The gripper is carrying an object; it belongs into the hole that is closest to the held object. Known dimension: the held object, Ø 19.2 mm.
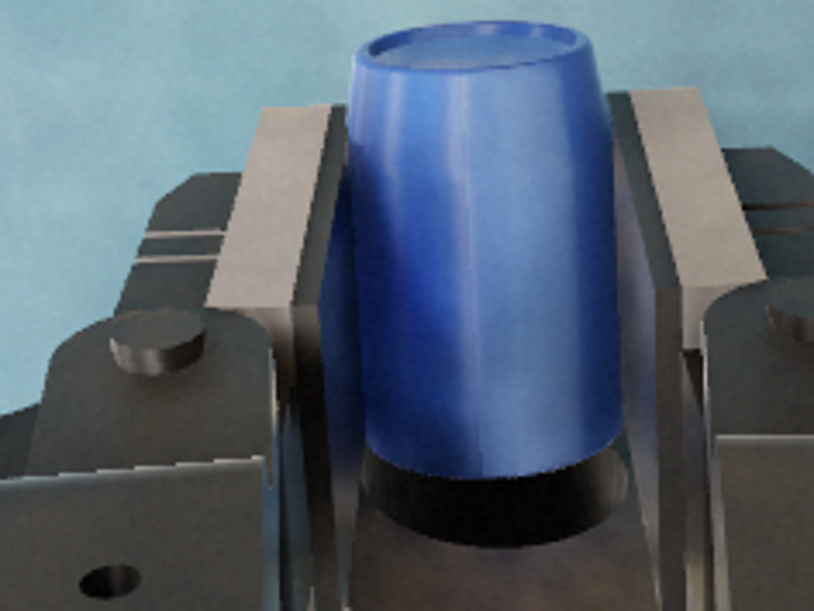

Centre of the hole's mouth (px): [494, 473]
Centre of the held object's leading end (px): [493, 427]
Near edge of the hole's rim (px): [492, 548]
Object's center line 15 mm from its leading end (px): [483, 232]
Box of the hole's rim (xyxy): [361, 406, 626, 548]
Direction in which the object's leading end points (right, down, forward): [0.05, 0.97, 0.22]
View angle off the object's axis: 68 degrees
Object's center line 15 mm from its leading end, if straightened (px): [500, 242]
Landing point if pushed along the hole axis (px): [492, 475]
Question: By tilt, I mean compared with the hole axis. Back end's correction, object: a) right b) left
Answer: a
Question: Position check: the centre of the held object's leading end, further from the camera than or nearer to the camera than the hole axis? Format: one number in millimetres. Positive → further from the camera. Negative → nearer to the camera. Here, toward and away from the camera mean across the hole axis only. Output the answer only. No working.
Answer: -0.3
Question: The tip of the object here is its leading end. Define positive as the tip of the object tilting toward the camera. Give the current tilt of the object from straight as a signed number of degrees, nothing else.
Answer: 8
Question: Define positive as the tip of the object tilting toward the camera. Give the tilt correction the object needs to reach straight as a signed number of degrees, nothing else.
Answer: -8
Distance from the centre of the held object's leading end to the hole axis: 0.3 mm
